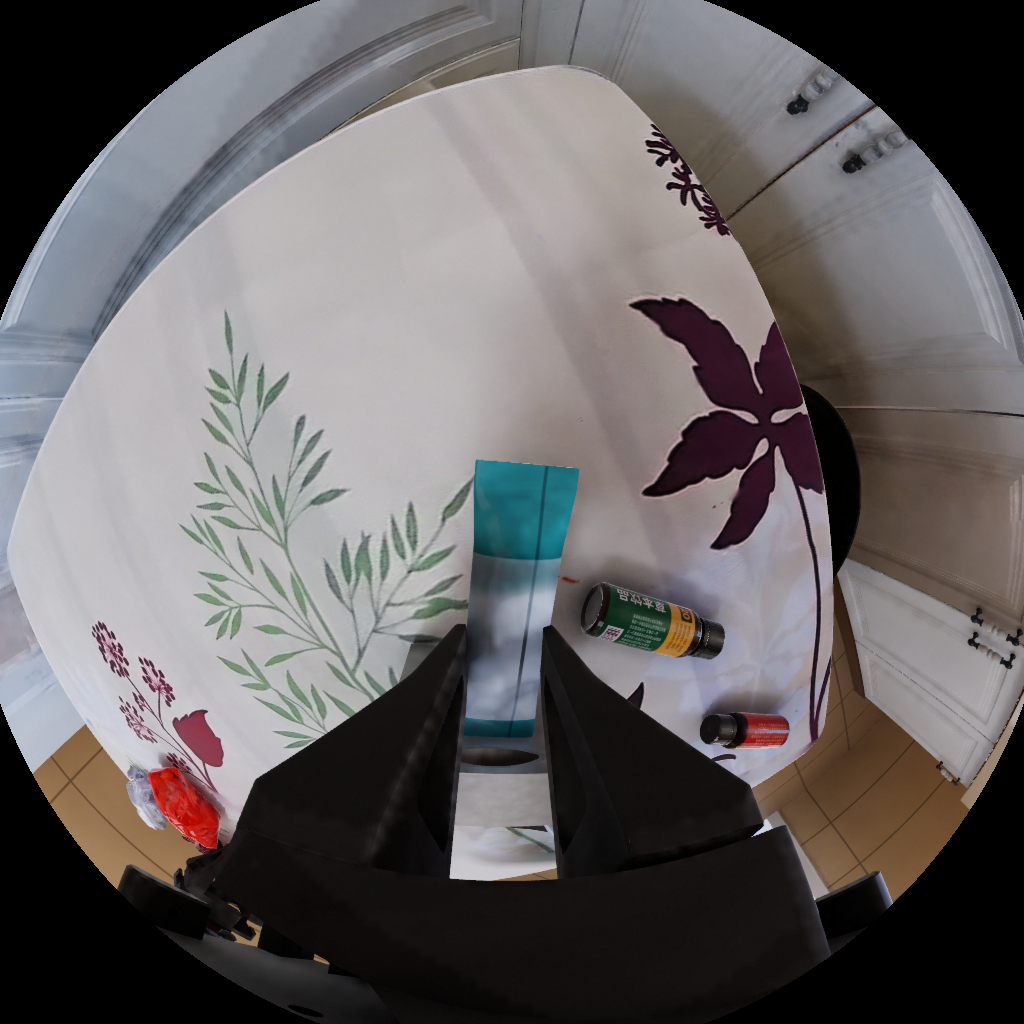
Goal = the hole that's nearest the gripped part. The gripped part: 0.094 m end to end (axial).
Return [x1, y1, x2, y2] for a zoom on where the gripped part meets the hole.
[300, 500, 660, 860]
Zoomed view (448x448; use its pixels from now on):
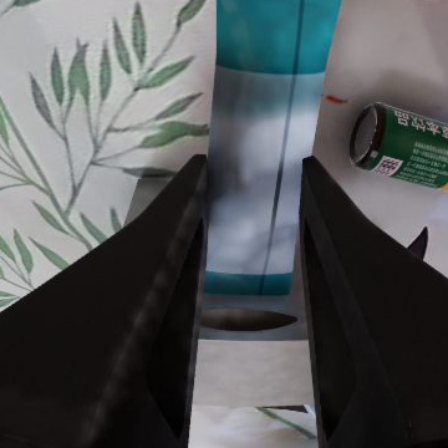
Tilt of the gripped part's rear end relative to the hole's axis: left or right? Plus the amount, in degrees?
1 degree right
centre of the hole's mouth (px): (240, 319)
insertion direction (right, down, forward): [-0.08, 0.98, 0.20]
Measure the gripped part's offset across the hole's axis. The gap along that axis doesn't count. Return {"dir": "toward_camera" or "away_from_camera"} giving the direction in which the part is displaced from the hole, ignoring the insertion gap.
{"dir": "away_from_camera"}
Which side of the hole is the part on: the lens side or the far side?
the far side
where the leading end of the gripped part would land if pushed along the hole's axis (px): (243, 295)
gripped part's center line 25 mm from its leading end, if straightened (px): (249, 227)
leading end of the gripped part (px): (243, 294)
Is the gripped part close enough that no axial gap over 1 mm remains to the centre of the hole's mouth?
yes
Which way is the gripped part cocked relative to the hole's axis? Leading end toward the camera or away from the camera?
away
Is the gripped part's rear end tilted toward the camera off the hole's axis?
yes
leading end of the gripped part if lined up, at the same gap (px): (240, 318)
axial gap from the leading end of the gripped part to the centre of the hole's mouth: 1 mm
